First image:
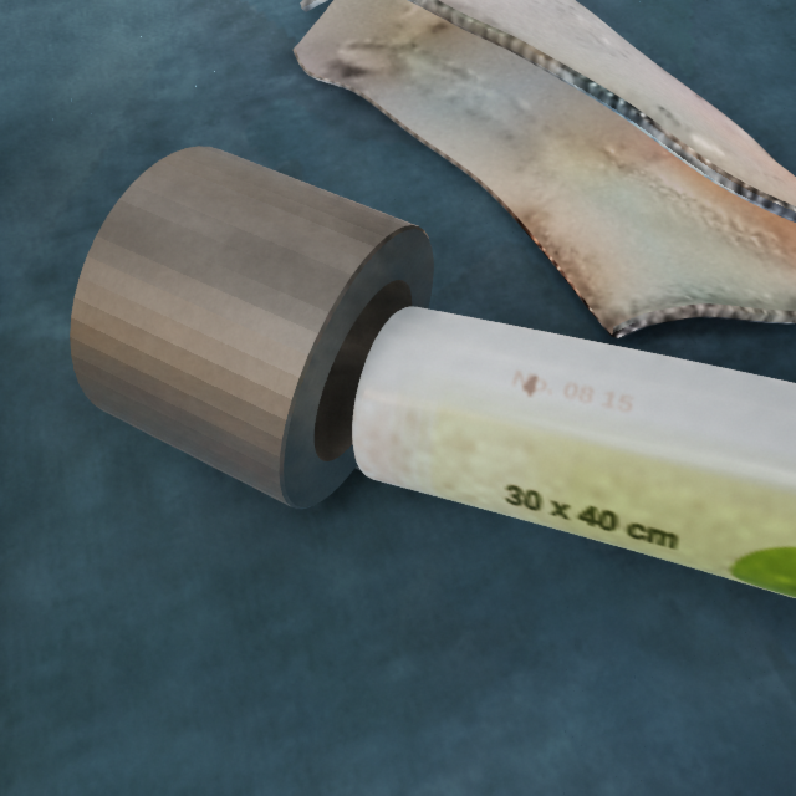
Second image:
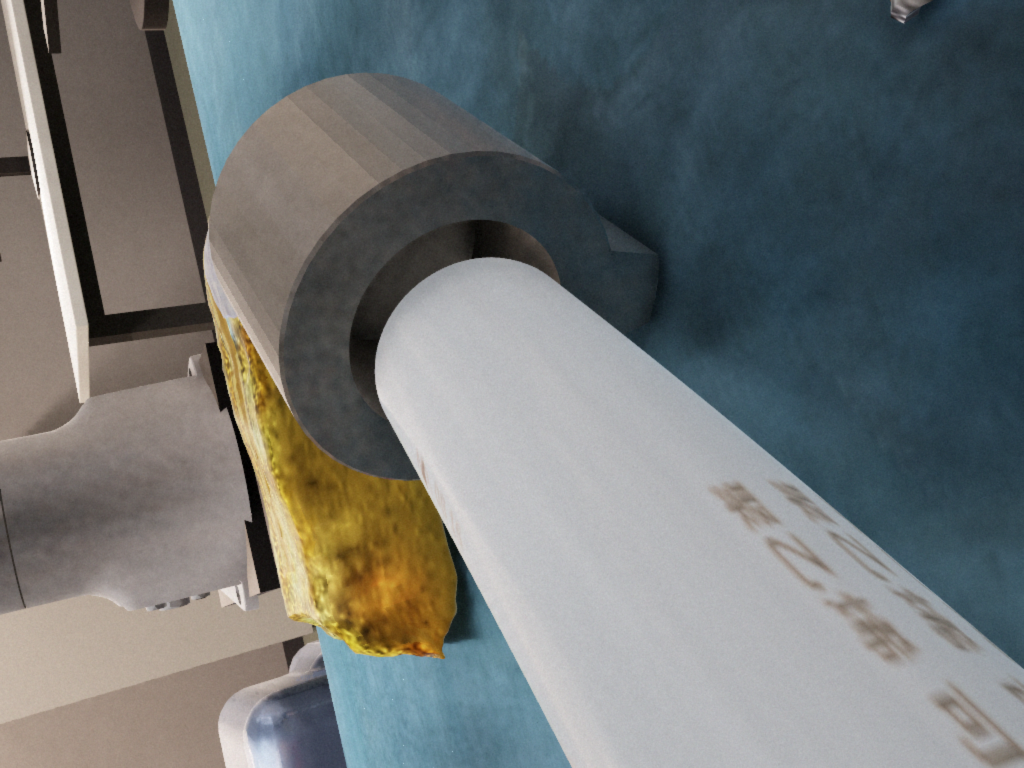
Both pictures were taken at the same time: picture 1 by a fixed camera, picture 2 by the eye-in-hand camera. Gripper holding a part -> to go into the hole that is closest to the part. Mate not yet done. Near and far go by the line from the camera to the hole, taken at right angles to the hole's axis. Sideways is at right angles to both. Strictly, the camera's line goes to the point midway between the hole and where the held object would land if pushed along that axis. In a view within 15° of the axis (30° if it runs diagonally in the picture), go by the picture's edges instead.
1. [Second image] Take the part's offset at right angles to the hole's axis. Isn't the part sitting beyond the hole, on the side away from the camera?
Yes

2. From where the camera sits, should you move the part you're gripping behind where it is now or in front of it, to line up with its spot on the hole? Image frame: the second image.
In front

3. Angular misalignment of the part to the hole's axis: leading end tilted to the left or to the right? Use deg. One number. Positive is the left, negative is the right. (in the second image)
-2

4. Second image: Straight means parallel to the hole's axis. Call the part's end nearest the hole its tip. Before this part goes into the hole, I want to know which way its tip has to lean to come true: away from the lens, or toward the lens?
Toward the lens

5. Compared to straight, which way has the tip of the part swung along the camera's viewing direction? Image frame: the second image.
Away from the camera
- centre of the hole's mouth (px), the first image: [366, 372]
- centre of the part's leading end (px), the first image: [387, 391]
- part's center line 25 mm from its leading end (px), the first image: [496, 418]
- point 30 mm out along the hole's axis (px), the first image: [489, 427]
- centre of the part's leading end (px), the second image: [477, 357]
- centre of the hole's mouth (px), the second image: [460, 331]
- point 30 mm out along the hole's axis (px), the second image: [540, 417]
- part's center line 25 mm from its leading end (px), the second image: [527, 418]
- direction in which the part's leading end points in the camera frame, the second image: [-0.34, -0.41, 0.84]
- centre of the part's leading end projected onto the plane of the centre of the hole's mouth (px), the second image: [462, 340]
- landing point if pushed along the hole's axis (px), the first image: [361, 380]

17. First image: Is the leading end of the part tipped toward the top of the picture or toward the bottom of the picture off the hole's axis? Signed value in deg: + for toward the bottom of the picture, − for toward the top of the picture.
10

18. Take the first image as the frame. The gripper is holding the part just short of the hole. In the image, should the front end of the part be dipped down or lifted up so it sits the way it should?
up
